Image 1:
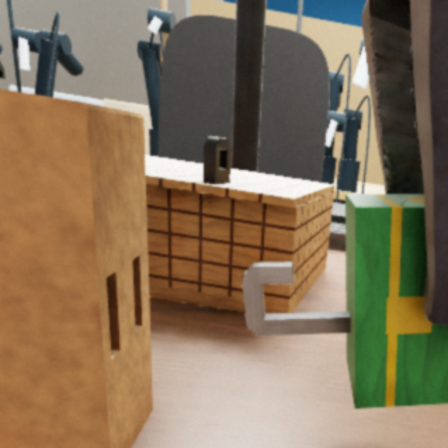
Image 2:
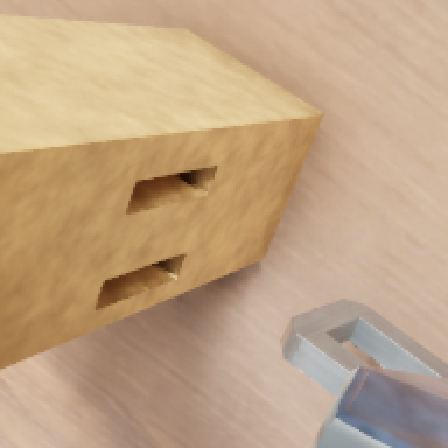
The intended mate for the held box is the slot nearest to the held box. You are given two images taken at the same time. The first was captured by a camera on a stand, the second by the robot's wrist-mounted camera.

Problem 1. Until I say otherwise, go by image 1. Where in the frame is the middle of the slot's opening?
(137, 294)
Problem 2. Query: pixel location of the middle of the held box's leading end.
(245, 300)
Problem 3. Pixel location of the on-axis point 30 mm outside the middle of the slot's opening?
(249, 304)
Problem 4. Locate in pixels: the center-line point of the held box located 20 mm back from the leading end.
(318, 298)
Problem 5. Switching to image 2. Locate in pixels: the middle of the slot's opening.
(174, 188)
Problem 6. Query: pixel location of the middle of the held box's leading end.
(312, 318)
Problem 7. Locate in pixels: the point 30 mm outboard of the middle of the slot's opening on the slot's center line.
(337, 288)
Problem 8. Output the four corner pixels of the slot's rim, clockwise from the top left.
(135, 181), (218, 165), (207, 195), (124, 215)
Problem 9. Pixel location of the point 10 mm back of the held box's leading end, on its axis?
(362, 355)
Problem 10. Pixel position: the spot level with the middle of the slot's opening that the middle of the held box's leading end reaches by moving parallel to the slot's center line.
(153, 220)
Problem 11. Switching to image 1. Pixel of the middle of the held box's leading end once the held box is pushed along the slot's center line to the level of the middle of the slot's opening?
(130, 289)
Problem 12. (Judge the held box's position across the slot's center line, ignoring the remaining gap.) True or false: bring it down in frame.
True
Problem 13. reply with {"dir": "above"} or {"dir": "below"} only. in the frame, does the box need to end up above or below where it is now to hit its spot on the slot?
{"dir": "below"}
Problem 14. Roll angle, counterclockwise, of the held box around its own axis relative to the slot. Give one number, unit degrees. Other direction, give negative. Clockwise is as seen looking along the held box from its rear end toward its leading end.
0
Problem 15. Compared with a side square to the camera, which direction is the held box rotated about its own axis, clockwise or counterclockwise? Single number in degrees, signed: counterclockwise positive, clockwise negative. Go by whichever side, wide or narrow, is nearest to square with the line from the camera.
+18
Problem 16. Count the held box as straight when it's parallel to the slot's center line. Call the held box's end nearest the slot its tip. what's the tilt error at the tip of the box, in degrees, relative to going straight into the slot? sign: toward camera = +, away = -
-4°
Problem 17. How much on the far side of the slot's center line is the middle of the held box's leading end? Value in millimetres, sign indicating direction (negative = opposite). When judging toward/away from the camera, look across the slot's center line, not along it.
-6.0
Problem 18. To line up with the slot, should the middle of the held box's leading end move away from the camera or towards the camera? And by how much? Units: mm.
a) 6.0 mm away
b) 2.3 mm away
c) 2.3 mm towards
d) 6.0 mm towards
a
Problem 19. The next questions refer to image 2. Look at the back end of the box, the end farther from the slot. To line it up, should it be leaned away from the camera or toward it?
Away
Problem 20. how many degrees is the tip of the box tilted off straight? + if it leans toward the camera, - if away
-6°
